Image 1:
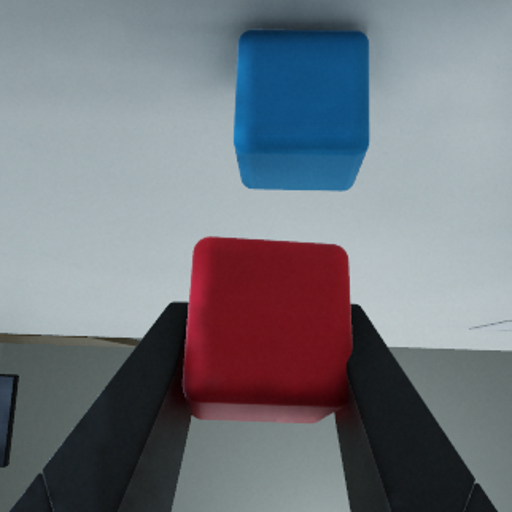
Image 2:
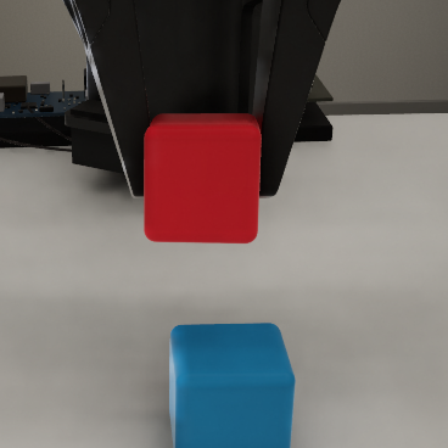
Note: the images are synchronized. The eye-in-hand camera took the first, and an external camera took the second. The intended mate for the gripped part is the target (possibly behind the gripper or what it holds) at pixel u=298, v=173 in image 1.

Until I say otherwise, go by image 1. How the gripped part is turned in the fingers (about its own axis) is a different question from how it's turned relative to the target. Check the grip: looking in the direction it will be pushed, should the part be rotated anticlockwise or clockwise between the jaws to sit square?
It should be rotated anticlockwise between the jaws.
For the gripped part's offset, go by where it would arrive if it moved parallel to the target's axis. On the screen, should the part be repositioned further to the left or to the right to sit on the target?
It should be repositioned further to the right.
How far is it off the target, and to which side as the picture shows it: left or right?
6.0 mm to the left
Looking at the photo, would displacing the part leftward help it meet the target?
No
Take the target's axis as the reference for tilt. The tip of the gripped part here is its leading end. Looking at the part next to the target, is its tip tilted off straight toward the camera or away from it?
Its tip is tilted off away from the camera.
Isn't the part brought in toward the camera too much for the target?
Yes
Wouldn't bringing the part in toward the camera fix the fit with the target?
No
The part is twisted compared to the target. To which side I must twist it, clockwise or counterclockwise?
Counterclockwise
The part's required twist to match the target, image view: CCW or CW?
CCW
